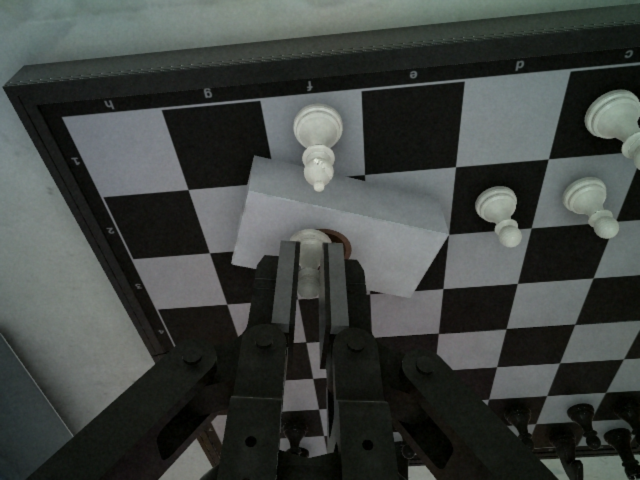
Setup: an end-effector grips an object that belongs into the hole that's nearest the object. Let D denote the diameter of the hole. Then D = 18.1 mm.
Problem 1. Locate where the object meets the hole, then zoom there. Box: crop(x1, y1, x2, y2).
crop(260, 190, 380, 310)
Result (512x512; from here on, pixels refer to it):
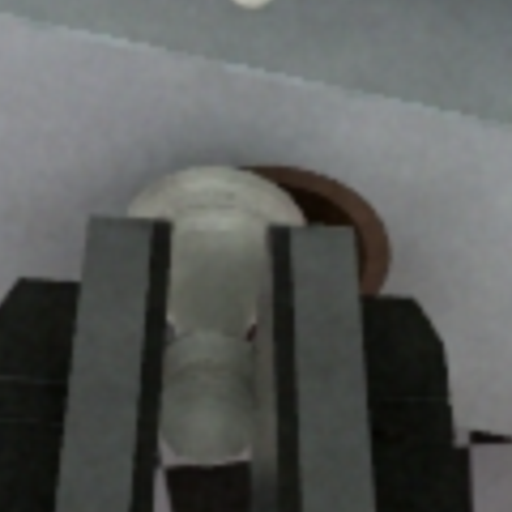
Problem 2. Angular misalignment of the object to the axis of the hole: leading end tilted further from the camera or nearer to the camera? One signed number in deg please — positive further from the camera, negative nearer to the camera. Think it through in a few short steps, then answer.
Leading end at x=215, y=231
20 mm back along its center line: x=208, y=398
If it were straight, that would be at x=214, y=400
The difference has a component of 1.5 px nearer to the camera
At about 8.46 px/mm, that's 1.5 / 8.46 = 0.2 mm
Its back end leans asin(0.2 / 20) = 1° that way, so its leading end points further from the camera
=> +1
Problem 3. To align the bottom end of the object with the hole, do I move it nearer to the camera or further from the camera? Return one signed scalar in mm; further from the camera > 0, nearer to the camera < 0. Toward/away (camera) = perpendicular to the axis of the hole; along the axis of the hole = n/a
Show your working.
Leading end at x=215, y=231, hole at x=266, y=259
Gap along the axis ≈ 2.5 mm
Pushed straight in, it lands at x=215, y=212
Its miss has a component of 46.7 px nearer to the camera
Scale that way ≈ 8.21 px/mm
Offset = 46.7 / 8.21 = 5.7 mm
=> +5.7
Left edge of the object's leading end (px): x=122, y=231
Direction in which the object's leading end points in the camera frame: [0.01, -0.67, 0.75]
